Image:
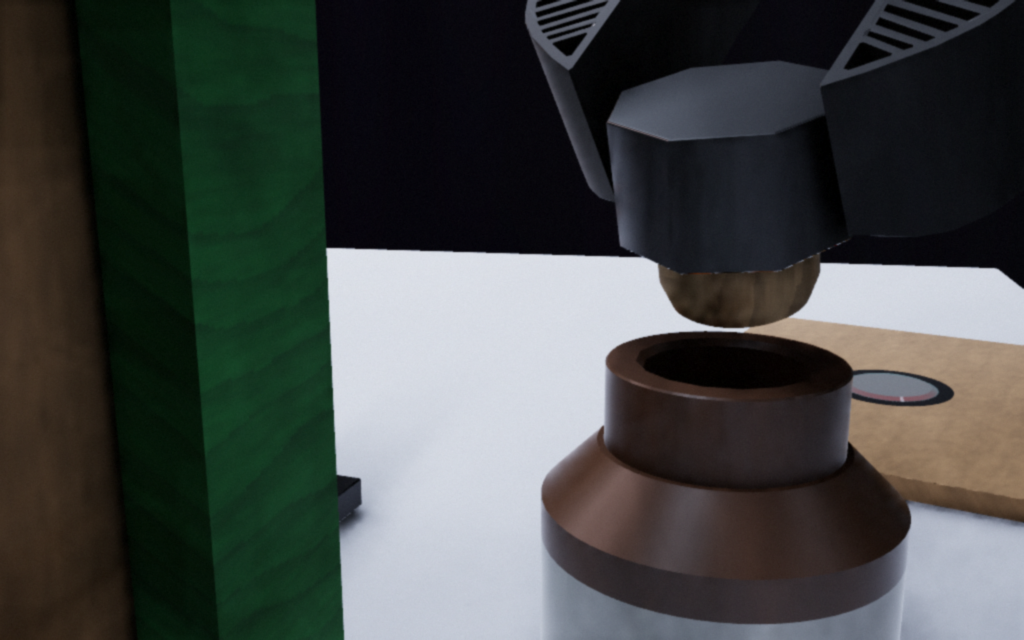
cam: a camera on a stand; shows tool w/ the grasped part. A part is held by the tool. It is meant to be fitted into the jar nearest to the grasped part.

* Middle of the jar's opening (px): (727, 361)
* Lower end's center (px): (739, 296)
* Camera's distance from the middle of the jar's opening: 15.4 cm
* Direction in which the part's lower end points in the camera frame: [0.15, 0.87, 0.46]
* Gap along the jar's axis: 0.0087 m
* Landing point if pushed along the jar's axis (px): (736, 355)
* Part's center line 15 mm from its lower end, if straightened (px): (745, 189)
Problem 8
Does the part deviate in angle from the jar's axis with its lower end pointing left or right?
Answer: Right
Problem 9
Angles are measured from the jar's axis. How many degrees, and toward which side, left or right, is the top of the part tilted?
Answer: 5 degrees, left
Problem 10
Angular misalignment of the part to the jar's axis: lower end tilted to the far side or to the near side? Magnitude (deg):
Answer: Far side, 15 deg
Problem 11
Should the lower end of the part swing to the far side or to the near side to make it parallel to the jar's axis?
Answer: Near side
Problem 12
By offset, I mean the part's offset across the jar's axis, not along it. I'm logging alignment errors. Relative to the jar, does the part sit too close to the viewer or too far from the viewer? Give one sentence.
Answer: It sits too far from the viewer.
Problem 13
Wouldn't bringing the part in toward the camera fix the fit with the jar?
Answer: Yes
